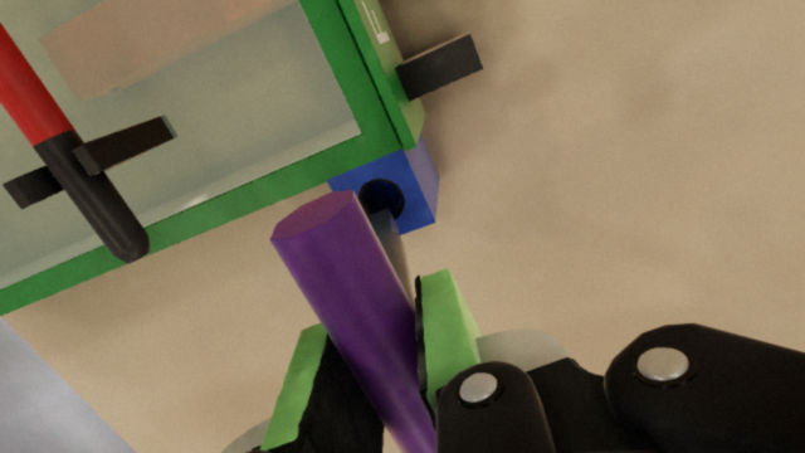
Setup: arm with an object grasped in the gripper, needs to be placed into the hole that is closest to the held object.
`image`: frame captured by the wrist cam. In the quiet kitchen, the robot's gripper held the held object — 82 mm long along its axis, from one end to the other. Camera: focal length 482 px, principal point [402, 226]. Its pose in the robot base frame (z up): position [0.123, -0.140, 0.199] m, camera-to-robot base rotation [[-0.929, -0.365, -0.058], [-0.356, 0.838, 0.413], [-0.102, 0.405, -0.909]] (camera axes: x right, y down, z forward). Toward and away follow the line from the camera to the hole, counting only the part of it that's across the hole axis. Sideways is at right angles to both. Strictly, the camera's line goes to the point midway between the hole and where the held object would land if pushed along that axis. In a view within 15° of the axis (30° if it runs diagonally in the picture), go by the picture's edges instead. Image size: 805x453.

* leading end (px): [382, 219]
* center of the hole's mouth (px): [381, 201]
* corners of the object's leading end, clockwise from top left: [368, 214], [387, 206], [395, 224], [376, 232]
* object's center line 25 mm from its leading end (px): [385, 251]
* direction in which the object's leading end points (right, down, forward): [-0.07, -0.38, 0.92]
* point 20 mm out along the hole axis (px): [371, 225]
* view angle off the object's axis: 22 degrees
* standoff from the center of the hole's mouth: 0.25 cm
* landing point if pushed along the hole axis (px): [383, 216]
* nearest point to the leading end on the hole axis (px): [379, 203]
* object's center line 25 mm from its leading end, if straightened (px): [369, 253]

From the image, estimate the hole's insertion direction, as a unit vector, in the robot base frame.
[0.00, 0.00, -1.00]

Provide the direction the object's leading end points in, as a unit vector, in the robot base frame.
[0.16, 0.08, -0.98]

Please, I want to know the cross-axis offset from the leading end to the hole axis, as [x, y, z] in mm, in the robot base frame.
[2.5, -5.0, 0.0]

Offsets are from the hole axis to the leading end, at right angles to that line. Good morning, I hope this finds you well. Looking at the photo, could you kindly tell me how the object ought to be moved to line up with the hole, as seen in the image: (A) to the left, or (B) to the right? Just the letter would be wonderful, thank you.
A

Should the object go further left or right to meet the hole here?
left

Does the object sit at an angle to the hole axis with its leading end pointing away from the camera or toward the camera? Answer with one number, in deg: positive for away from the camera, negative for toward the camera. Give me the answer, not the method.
5

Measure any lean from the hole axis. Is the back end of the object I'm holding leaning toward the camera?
Yes.

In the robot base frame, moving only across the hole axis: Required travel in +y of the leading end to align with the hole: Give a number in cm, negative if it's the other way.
-0.50

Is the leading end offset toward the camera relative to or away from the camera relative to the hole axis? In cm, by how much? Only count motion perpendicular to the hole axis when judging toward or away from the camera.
0.50 cm away

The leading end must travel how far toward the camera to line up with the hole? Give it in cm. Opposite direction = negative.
0.50
